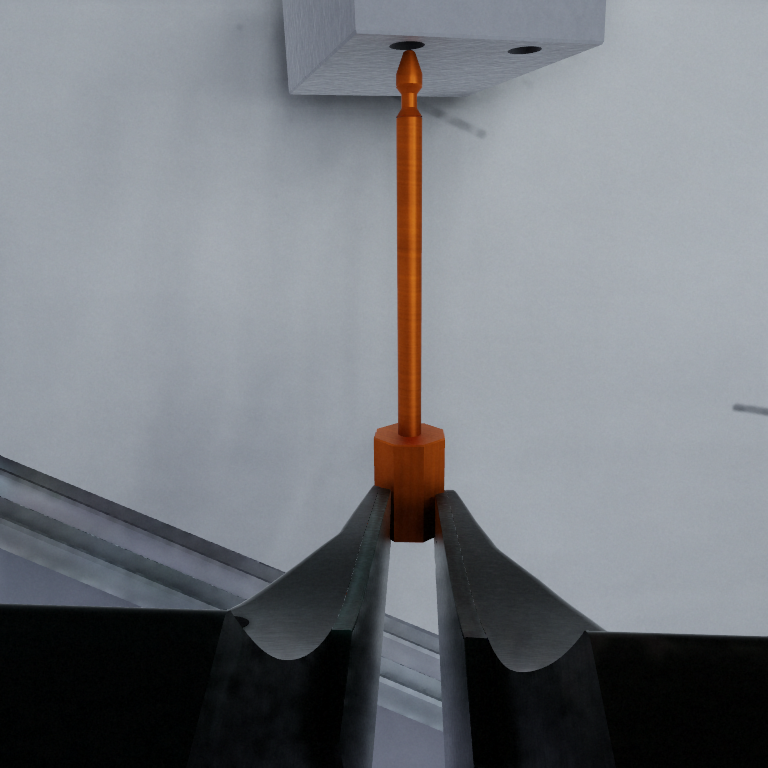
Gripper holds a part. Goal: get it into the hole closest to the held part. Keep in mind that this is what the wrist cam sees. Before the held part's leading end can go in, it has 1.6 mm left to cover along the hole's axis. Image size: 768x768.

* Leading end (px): (409, 50)
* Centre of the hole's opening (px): (407, 45)
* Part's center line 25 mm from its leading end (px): (409, 190)
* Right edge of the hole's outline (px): (425, 44)
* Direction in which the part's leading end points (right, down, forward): [-0.01, -0.97, -0.25]
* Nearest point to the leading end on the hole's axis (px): (407, 54)
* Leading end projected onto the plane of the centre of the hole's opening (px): (408, 41)
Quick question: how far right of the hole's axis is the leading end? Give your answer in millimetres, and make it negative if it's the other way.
+0.4
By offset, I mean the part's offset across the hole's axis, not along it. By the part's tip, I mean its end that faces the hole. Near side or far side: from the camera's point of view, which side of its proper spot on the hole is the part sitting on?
Near side
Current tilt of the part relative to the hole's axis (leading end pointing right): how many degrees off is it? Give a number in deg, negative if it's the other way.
+2
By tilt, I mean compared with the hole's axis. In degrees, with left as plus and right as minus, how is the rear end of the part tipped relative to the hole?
+2°
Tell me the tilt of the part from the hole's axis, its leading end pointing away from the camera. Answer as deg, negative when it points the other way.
+1
